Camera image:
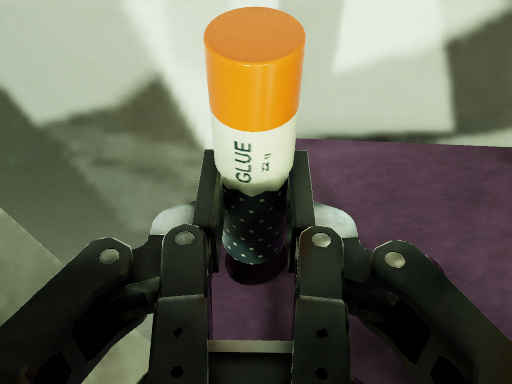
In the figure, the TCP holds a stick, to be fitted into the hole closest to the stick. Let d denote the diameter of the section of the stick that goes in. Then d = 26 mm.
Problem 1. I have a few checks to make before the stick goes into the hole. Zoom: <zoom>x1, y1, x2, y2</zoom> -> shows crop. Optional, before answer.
<zoom>80, 10, 380, 310</zoom>
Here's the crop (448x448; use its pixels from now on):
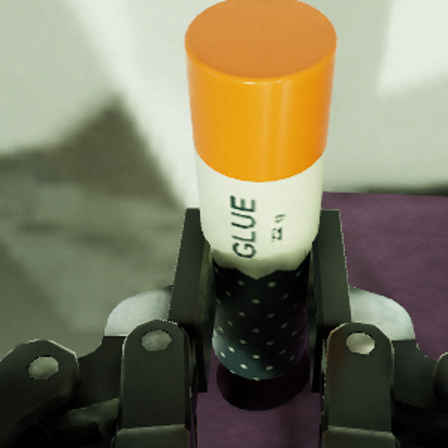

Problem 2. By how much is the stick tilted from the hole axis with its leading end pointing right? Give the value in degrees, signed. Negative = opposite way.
-11

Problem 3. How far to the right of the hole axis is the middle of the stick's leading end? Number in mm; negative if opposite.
2.0

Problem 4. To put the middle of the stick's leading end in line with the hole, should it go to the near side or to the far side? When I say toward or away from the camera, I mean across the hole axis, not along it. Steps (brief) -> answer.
Leading end at [259, 339], hole at [264, 368]
Gap along the axis ≈ 4.9 mm
Pushed straight in, it lands at [264, 350]
Its miss has a component of 16.6 px to the far side
Scale that way ≈ 2.77 px/mm
Offset = 16.6 / 2.77 = 6.0 mm
Final answer: near side

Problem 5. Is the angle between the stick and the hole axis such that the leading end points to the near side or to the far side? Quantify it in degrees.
11 degrees to the far side

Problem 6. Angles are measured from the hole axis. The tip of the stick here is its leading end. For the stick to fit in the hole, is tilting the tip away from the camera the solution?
No

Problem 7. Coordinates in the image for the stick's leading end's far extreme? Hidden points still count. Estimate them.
[246, 303]

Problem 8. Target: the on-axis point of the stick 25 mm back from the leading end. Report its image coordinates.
[258, 284]

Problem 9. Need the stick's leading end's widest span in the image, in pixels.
94

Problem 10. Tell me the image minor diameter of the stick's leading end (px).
79

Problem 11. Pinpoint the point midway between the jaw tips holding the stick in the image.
[260, 237]

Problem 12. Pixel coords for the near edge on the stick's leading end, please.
[274, 378]

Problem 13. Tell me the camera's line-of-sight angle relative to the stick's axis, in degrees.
33

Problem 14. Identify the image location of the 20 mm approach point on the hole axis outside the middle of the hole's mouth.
[244, 321]
